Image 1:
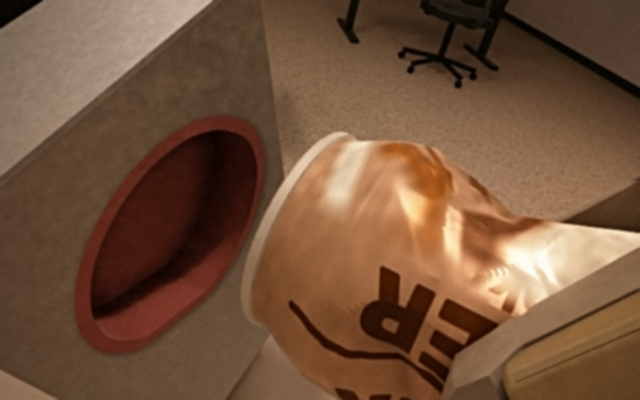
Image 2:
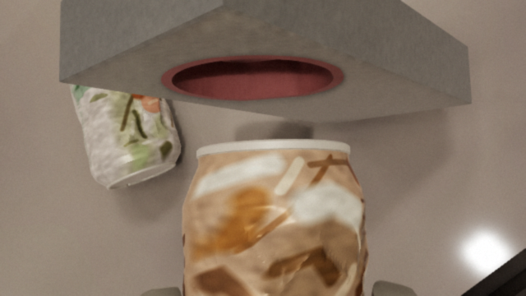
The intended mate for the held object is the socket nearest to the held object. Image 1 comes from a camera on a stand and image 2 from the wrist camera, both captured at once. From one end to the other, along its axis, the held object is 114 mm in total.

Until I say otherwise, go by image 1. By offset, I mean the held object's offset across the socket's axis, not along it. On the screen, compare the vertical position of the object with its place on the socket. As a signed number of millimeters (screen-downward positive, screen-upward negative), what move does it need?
+17 mm

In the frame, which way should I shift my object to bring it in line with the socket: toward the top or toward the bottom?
bottom

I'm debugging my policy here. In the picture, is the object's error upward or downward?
Upward
